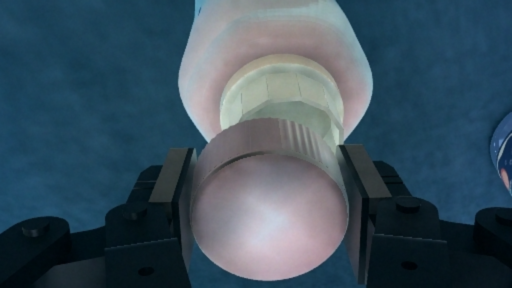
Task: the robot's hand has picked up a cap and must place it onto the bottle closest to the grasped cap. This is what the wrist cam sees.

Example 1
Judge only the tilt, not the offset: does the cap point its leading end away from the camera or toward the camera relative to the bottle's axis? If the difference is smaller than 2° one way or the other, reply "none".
away

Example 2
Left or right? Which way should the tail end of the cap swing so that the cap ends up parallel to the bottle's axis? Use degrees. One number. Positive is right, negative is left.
1
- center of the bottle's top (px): (286, 146)
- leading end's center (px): (266, 182)
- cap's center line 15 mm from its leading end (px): (268, 215)
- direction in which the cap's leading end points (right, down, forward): [-0.02, -0.48, 0.88]
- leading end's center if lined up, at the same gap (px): (292, 178)
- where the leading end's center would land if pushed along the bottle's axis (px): (263, 150)
